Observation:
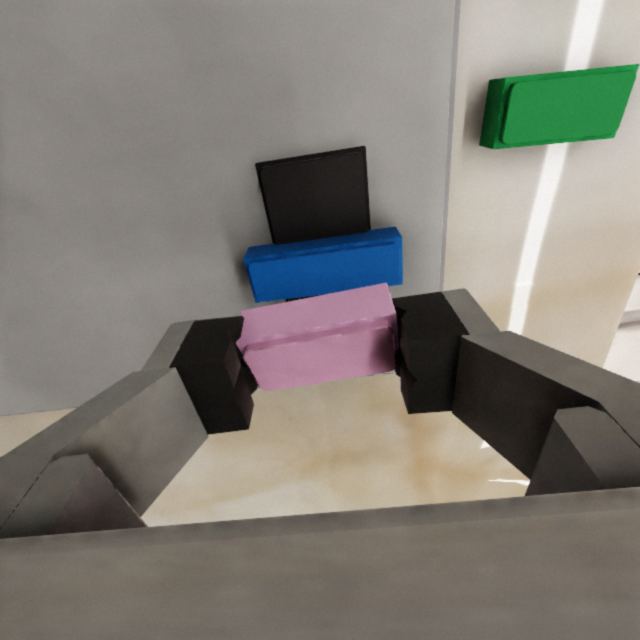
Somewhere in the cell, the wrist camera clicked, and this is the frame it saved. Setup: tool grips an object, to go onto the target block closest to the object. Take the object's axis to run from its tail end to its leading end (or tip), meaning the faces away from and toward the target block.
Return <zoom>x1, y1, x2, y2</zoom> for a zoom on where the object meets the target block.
<zoom>150, 80, 470, 400</zoom>
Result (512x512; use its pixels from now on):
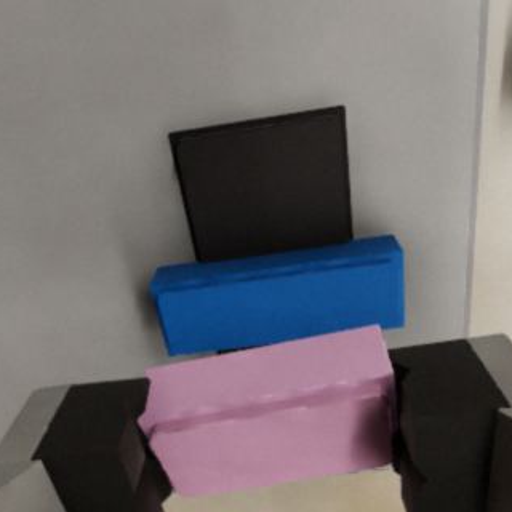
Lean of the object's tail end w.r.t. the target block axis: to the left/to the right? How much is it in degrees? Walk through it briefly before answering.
Leading end at (271,389)
10 mm back along its center line: (274,442)
If it were straight, that would be at (272,433)
The difference has a component of 2.0 px to the right
At about 7.82 px/mm, that's 2.0 / 7.82 = 0.3 mm
Its tail end leans asin(0.3 / 10) = 2° that way, so its leading end points to the left
Answer: 2° right
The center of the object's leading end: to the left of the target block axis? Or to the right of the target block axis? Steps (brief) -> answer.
Leading end at (271,389), target block at (279,311)
Gap along the axis ≈ 30.2 mm
Pushed straight on, it lands at (270,302)
Its miss has a component of 8.7 px to the left
Scale that way ≈ 5.25 px/mm
Offset = 8.7 / 5.25 = 1.7 mm
Answer: left
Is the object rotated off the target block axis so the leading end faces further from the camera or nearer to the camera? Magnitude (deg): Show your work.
If it were straight, the object would be seen about 33° from end-on
It's seen about 43° from end-on
Its tail end leans 43 - 33 = 10° further from the camera, so its leading end points nearer to the camera
Answer: 10° nearer
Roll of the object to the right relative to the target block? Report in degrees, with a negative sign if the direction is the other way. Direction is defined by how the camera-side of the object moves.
-4
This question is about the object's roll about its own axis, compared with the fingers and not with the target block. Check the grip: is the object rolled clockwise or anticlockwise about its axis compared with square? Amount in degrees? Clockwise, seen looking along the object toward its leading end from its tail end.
5° anticlockwise
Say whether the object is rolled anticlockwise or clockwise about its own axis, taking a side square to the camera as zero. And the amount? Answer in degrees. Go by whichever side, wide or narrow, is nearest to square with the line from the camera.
10° anticlockwise
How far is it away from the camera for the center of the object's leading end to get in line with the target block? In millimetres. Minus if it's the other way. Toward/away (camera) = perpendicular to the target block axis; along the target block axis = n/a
1.9
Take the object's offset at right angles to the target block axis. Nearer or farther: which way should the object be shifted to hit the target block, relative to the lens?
Farther
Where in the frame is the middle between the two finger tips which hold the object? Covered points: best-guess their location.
(272,398)
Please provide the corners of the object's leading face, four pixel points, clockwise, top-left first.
(144,369), (379,323), (388,408), (182,444)
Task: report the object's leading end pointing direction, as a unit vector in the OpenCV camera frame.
[-0.04, -0.67, 0.74]
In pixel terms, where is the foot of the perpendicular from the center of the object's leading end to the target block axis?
(283,400)
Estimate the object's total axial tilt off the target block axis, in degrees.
10
